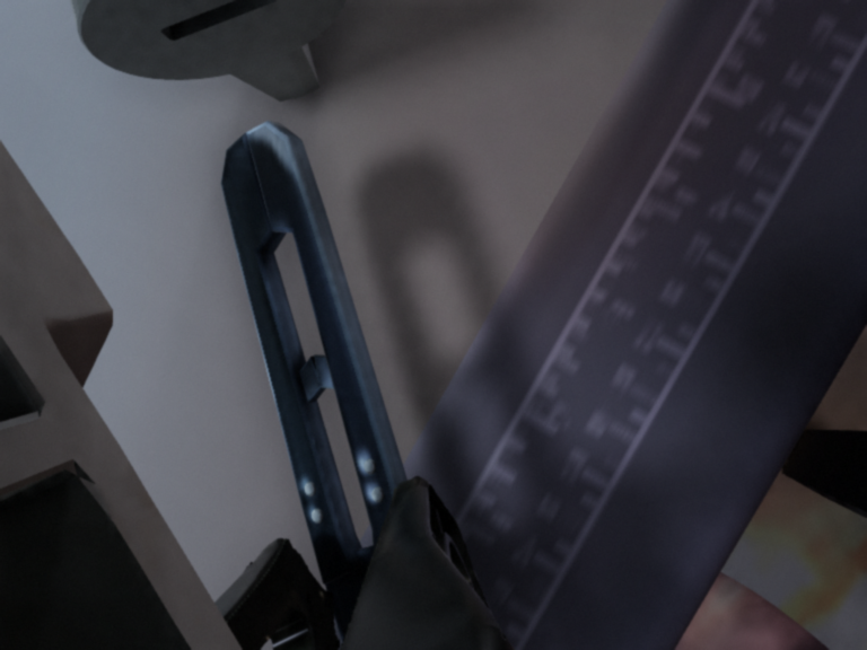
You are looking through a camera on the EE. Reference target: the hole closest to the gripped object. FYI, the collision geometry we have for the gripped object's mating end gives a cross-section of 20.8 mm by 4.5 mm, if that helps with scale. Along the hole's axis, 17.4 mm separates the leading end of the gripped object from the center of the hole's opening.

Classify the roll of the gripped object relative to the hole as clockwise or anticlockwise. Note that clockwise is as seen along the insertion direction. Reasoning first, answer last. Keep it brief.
Across its leading end, its midline runs from [230, 148] to [275, 116]
Matched to the hole, that would run from [221, 145] to [284, 120]
So it's rolled about 27° anticlockwise
Answer: Anticlockwise

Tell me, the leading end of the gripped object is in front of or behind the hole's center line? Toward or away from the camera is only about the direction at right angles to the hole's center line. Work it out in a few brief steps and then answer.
Leading end at [252, 133], hole at [219, 15]
Gap along the axis ≈ 17.4 mm
Pushed straight in, it lands at [230, 51]
Its miss has a component of 37.8 px away from the viewer
Scale that way ≈ 2.6 px/mm
Offset = 37.8 / 2.6 = 14.5 mm
Answer: Behind

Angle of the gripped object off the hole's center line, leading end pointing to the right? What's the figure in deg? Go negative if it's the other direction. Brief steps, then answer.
Leading end at [252, 133]
50 mm back along its center line: [321, 379]
If it were straight, that would be at [320, 381]
The difference has a component of 2.2 px to the right
At about 5.49 px/mm, that's 2.2 / 5.49 = 0.4 mm
Its rear end leans asin(0.4 / 50) = 0° that way
Answer: 0

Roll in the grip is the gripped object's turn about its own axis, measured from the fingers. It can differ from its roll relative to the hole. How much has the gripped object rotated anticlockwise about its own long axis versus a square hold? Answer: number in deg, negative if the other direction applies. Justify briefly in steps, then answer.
Across its leading end, its midline runs from [230, 148] to [275, 116]
Square in the fingers, that would run from [221, 145] to [283, 120]
So it's rolled about 25° anticlockwise
Answer: 25

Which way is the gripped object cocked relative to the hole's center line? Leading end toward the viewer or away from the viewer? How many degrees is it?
Away, 2°

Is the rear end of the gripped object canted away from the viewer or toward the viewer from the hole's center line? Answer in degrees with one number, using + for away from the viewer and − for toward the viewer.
-2

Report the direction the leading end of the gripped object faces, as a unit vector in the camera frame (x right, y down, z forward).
[-0.29, -0.94, 0.19]

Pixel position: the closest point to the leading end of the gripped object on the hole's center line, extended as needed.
[243, 102]
